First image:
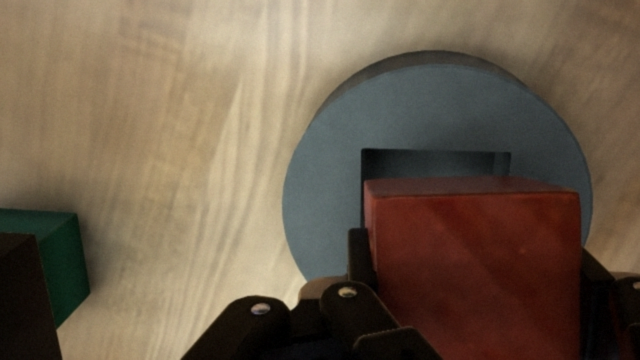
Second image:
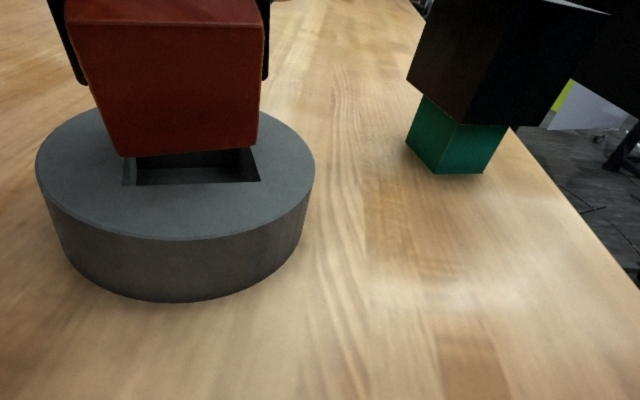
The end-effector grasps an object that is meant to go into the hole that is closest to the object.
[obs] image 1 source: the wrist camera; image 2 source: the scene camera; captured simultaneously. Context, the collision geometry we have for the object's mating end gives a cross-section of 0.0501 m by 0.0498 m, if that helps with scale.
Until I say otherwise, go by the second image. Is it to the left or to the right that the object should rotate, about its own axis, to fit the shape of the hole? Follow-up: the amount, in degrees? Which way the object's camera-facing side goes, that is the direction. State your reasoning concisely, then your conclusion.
Across its leading end, its midline runs from (117, 112) to (245, 104)
Matched to the hole, that would run from (117, 110) to (245, 106)
So it's rolled about 3° to the right
=> 3° left
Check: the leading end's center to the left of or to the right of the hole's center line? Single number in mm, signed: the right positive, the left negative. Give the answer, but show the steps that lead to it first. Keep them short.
Leading end at (184, 108), hole at (191, 148)
Gap along the axis ≈ 16.4 mm
Pushed straight in, it lands at (186, 142)
Its miss has a component of 5.5 px to the left
Scale that way ≈ 2.44 px/mm
Offset = 5.5 / 2.44 = 2.3 mm
=> -2.3
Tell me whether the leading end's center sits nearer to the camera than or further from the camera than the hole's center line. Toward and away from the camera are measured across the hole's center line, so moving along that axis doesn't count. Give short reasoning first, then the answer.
The second image: leading end at (184, 108), hole at (191, 148)
The first image: leading end at (439, 250), hole at (431, 217)
Let g be the gap along the axis, d the offset away from the second image's camera, and s the offset to the right in the second image
s ≈ -2.2 mm
In the second image it looks 16.3 mm out along the axis: 0.85 g + 0.53 d = 16.3
In the first image it looks 11.2 mm out along the axis: 0.42 g + 0.89 d - 0.19 s = 11.2
Solving: g = 16.5 mm, d = 4.3 mm
=> Further
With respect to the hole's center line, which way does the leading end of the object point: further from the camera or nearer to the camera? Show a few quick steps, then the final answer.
If it were straight, the object would be seen about 64° from end-on
It's seen about 48° from end-on
Its rear end leans 64 - 48 = 16° nearer to the camera, so its leading end points further from the camera
=> Further
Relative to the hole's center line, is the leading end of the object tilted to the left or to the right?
Right
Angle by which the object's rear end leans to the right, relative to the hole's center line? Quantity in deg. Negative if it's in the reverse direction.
-4
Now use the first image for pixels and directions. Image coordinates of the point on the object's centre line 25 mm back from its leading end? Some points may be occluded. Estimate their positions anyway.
(454, 270)
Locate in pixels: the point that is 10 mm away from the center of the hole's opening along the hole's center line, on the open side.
(433, 230)
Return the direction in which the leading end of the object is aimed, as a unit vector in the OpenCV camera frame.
[0.05, -0.09, 0.99]
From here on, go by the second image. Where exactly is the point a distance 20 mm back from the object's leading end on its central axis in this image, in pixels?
(178, 66)
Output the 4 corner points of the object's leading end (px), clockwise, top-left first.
(116, 71), (234, 68), (257, 147), (118, 160)
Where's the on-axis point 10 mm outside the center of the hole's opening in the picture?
(191, 127)
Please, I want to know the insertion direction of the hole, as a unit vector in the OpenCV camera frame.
[-0.19, 0.77, 0.61]
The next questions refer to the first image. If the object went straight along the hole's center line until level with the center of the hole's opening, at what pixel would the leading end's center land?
(436, 229)
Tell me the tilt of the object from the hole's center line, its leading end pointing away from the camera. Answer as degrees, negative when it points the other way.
14
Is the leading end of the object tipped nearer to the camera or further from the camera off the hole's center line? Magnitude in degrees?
14° further
